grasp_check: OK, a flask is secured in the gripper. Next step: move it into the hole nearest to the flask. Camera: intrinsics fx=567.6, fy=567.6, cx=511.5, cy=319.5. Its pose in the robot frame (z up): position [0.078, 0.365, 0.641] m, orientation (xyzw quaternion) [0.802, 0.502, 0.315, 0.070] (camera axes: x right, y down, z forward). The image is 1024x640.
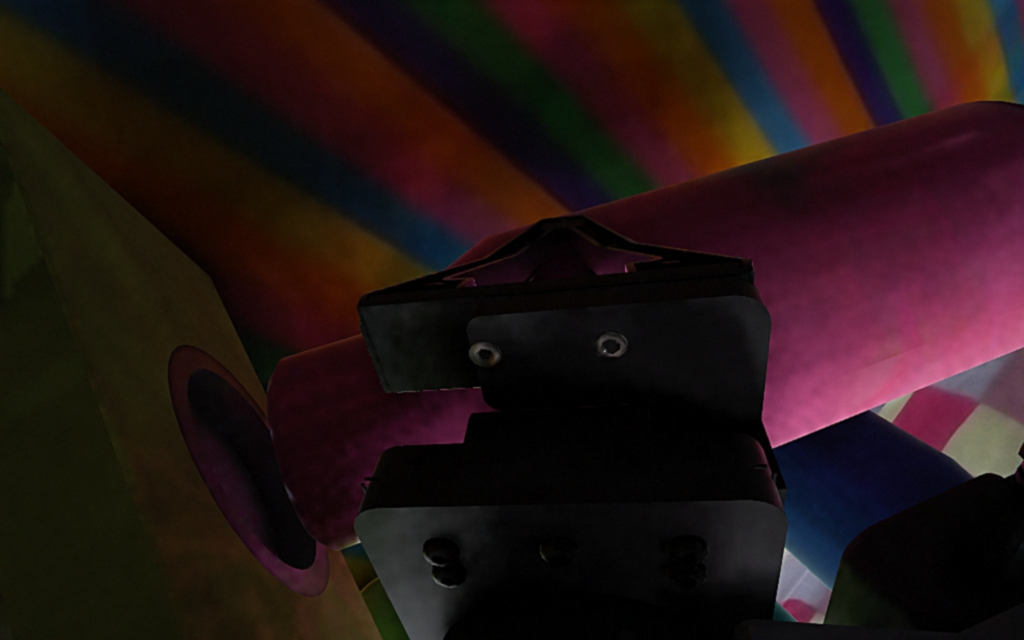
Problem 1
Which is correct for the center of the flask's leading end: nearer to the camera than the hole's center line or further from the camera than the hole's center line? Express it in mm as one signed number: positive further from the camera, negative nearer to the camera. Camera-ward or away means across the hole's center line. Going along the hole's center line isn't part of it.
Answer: 18.2

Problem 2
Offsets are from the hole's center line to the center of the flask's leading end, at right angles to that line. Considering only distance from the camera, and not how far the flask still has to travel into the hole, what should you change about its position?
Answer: Move it closer to the camera

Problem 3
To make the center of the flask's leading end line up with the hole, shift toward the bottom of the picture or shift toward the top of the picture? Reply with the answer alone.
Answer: Up

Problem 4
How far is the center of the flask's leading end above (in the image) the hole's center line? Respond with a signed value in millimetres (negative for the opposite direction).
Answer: -3.6

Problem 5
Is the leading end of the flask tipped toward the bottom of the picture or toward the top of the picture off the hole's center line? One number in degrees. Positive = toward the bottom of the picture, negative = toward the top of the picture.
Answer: -12

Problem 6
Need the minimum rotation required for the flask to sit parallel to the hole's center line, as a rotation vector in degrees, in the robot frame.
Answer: [-8, 0, 9]

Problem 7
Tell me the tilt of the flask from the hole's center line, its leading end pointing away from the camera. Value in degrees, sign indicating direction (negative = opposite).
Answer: 1

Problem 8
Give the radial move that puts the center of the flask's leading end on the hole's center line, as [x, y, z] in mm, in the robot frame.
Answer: [-13.8, 0.0, 12.4]

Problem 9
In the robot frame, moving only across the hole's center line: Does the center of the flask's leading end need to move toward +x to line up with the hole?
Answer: No

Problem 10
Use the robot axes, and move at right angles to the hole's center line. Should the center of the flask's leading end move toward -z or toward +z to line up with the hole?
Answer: +z

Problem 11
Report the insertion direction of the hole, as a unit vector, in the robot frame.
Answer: [0.00, -1.00, 0.00]

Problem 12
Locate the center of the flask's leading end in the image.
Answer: (300, 455)

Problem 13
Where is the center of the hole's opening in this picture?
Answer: (257, 465)

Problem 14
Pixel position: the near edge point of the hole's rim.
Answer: (220, 485)

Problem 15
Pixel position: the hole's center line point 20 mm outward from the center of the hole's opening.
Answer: (325, 426)

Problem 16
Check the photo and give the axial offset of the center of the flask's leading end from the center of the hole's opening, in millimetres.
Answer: 6.6 mm

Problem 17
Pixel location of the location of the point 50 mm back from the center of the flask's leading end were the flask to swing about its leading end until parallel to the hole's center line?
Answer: (443, 372)

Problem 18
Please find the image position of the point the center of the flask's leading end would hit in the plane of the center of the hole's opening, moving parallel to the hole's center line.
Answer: (279, 467)

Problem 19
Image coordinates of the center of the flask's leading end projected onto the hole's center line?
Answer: (280, 452)

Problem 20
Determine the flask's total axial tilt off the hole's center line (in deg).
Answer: 12°
